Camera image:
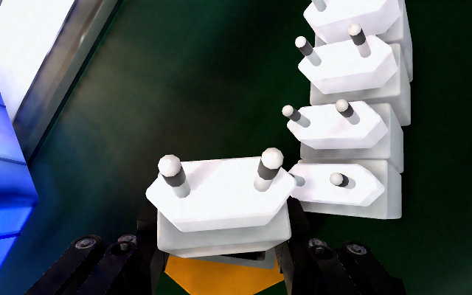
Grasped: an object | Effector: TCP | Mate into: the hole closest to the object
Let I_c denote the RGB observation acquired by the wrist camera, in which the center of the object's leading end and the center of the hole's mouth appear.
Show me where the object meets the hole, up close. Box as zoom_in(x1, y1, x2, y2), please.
zoom_in(110, 80, 310, 280)
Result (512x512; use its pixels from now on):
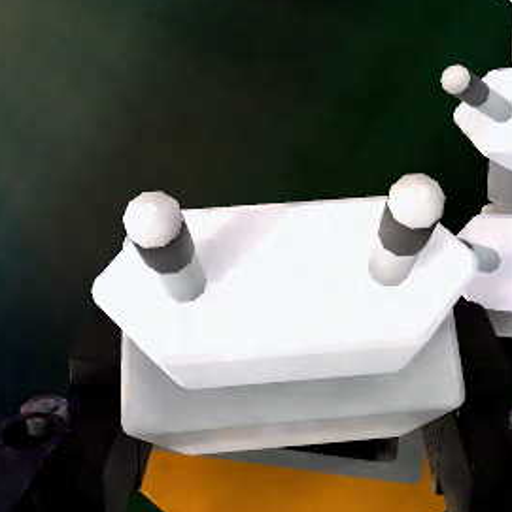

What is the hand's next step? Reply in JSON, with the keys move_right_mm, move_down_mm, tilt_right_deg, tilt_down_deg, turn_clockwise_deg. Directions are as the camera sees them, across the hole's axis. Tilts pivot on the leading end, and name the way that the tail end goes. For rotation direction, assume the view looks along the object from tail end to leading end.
{"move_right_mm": 0.5, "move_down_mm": -0.4, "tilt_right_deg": 1, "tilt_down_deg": -2, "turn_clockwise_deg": 12}

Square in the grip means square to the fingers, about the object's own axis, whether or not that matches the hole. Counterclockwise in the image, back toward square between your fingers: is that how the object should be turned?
No

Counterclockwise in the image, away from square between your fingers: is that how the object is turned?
Yes
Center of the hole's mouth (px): [293, 377]
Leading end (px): [291, 375]
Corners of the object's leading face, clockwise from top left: [180, 317], [390, 301], [407, 435], [182, 456]
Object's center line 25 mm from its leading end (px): [290, 350]
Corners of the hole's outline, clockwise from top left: [198, 296], [407, 324], [396, 464], [171, 434]
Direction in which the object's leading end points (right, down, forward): [-0.03, 0.38, 0.92]
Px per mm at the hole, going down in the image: 5.8
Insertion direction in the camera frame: [-0.05, 0.42, 0.91]

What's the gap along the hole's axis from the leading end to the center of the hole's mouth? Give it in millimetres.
Can't tell exactly from nearly end-on: roughly 0 to 14 mm. A side view would help.
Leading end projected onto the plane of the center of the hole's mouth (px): [290, 379]
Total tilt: 2.5°
